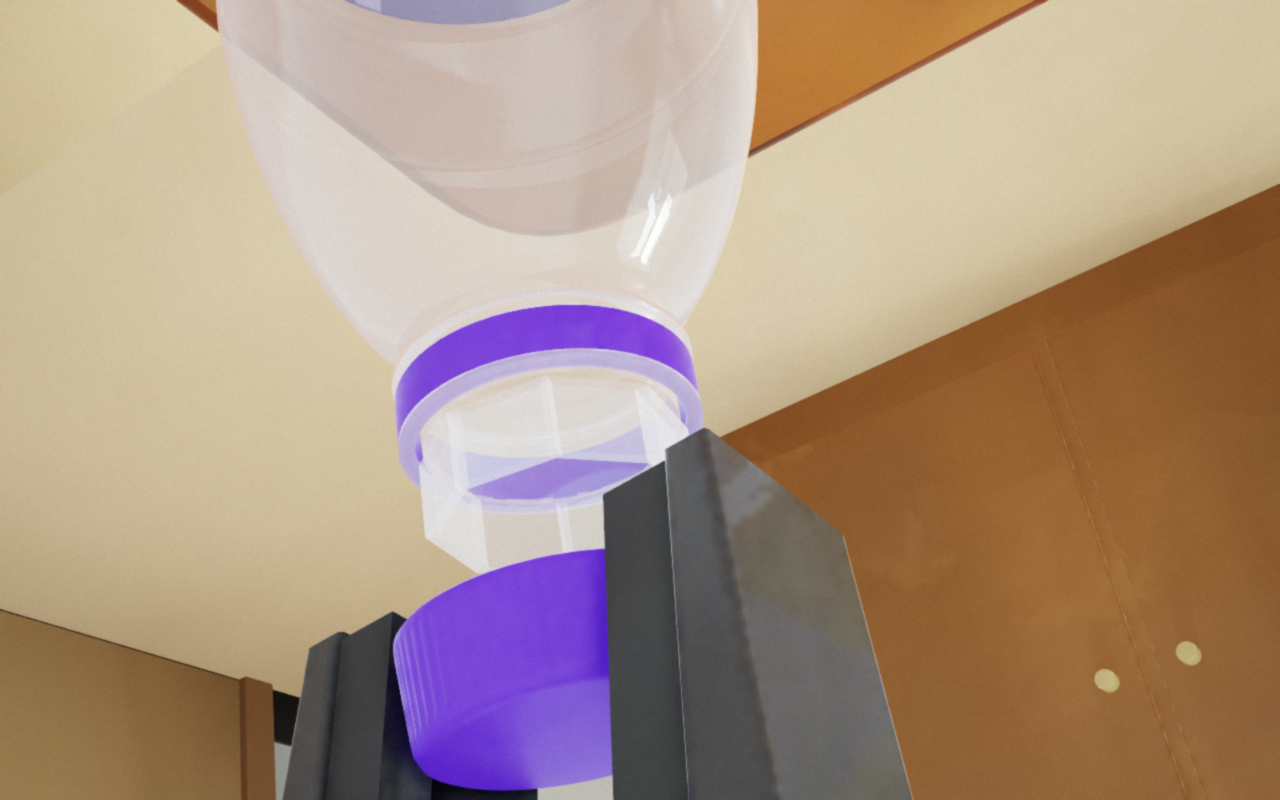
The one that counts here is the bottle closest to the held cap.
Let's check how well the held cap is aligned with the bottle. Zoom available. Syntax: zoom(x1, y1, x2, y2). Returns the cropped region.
zoom(160, 220, 740, 800)
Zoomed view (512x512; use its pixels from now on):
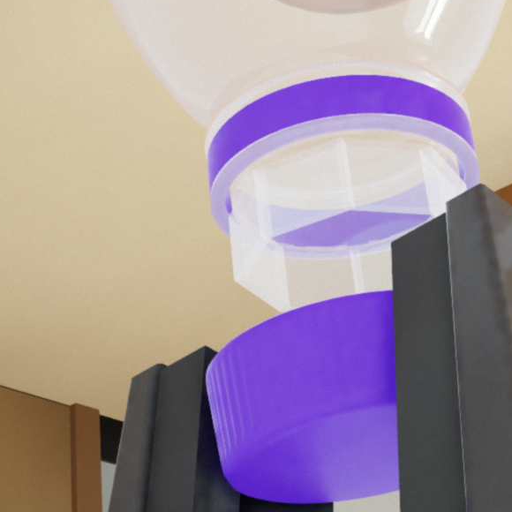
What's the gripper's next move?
Swing the held cap's tail end 3° left, pivoting on its leading end. Shift the held cap 0.2 cm right and 0.5 cm to the near side. Then guide it straight on.
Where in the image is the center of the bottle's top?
(356, 262)
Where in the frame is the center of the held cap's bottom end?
(352, 355)
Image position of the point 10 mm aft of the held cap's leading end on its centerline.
(368, 440)
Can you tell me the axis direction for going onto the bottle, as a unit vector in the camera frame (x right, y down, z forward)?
[-0.15, -0.85, 0.51]
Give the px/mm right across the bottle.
8.9
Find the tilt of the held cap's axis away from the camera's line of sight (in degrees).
68°
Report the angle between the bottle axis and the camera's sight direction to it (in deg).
63°
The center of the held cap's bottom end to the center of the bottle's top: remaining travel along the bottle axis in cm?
0.9 cm
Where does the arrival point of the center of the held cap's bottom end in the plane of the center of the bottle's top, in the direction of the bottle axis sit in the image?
(342, 284)
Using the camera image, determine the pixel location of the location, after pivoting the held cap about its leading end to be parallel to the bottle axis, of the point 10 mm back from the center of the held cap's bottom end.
(363, 440)
